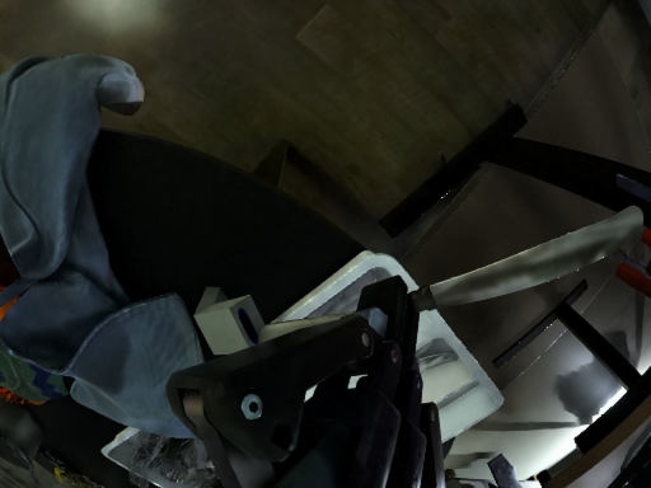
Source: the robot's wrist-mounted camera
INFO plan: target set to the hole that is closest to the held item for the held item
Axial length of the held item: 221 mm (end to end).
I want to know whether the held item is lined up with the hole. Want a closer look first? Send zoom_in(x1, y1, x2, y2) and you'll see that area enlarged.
zoom_in(180, 270, 310, 400)
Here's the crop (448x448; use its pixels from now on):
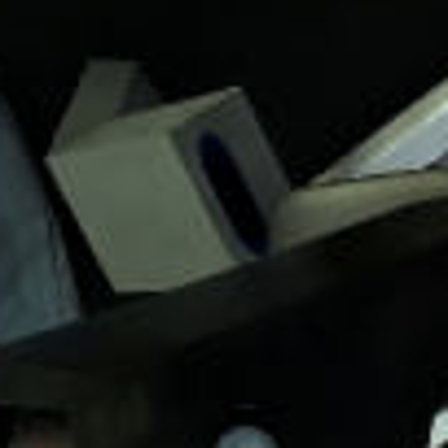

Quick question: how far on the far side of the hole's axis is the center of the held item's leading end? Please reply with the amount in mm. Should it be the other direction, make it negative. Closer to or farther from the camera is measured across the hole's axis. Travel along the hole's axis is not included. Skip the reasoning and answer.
5.6

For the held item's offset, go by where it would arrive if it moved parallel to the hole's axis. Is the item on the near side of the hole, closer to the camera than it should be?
No

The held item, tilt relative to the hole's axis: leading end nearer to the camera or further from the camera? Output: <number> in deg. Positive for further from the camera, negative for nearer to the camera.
-2
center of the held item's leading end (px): [281, 245]
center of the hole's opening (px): [234, 195]
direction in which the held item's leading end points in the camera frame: [-0.77, 0.34, 0.54]
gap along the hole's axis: 5.4 mm
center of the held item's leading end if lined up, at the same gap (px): [251, 192]
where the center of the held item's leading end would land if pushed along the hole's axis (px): [264, 247]
